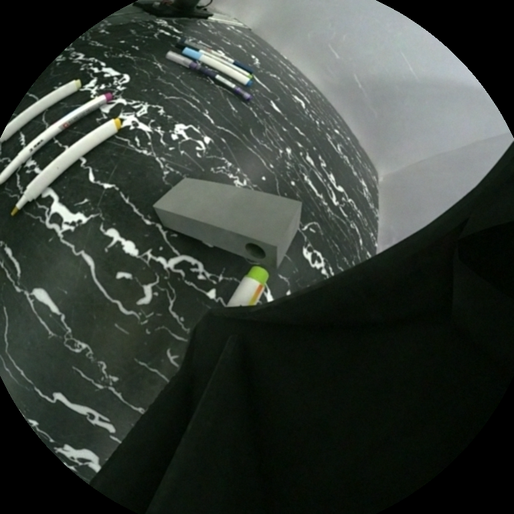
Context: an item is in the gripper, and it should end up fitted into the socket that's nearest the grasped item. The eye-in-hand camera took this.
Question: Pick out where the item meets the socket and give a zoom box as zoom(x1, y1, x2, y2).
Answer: zoom(220, 220, 320, 320)
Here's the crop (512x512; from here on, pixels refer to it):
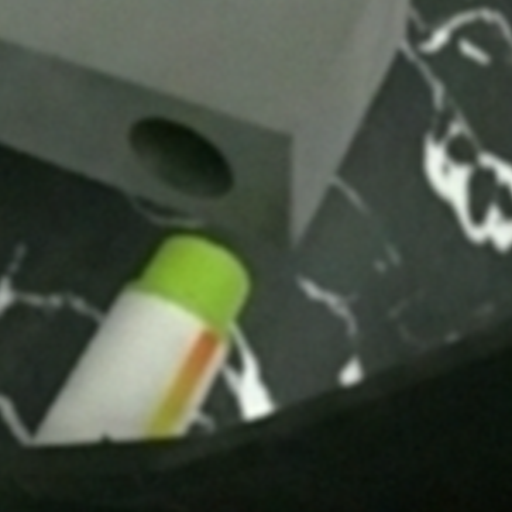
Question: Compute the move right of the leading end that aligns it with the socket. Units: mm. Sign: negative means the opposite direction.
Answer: -7
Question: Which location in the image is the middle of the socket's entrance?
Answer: [180, 159]
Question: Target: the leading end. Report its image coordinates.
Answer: [207, 264]
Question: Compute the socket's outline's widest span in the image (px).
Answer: 118 px
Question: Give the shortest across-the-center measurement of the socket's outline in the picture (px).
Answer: 61 px
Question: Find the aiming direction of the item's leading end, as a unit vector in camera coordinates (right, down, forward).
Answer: [0.45, -0.74, 0.50]
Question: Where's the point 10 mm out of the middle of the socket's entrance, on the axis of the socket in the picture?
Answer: [131, 236]
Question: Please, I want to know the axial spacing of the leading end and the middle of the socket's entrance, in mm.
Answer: 9 mm
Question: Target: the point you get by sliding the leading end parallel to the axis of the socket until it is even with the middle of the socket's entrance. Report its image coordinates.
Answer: [250, 189]
